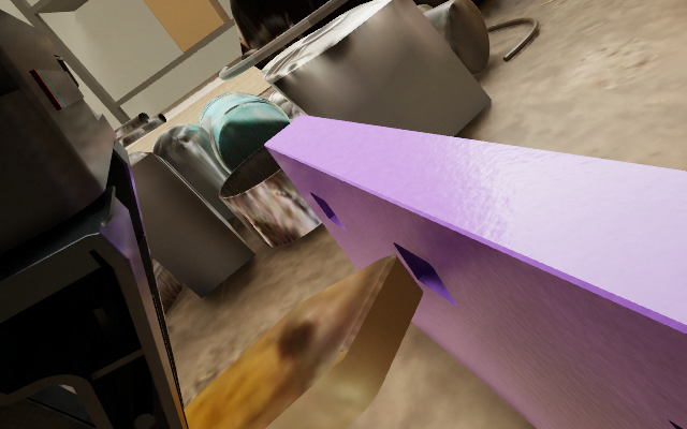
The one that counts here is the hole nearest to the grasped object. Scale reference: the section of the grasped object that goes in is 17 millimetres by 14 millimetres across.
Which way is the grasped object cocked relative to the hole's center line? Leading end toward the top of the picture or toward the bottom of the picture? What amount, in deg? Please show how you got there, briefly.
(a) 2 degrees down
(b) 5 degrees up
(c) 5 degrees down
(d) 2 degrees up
Leading end at [408, 271]
30 mm back along its center line: [317, 358]
If it were straight, that would be at [314, 355]
The difference has a component of 4.3 px toward the bottom of the picture
At about 4.36 px/mm, that's 4.3 / 4.36 = 1.0 mm
Its tail end leans asin(1.0 / 30) = 2° that way, so its leading end points toward the top of the picture
So: d
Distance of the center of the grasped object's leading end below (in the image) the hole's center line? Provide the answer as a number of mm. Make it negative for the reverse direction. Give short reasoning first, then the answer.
Leading end at [408, 271], hole at [423, 273]
Gap along the axis ≈ 3.4 mm
Pushed straight in, it lands at [419, 262]
Its miss has a component of 11.3 px toward the top of the picture
Scale that way ≈ 4.08 px/mm
Offset = 11.3 / 4.08 = 2.8 mm
So: -2.8
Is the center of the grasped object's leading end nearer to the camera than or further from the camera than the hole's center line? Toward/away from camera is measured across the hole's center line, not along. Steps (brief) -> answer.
Leading end at [408, 271], hole at [423, 273]
Gap along the axis ≈ 3.4 mm
Pushed straight in, it lands at [419, 262]
Its miss has a component of 3.8 px nearer to the camera
Scale that way ≈ 0.86 px/mm
Offset = 3.8 / 0.86 = 4.4 mm
So: nearer
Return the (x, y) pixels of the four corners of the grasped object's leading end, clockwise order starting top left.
[391, 250], [398, 254], [426, 292], [418, 286]
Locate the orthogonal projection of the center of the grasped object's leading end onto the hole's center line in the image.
[414, 281]
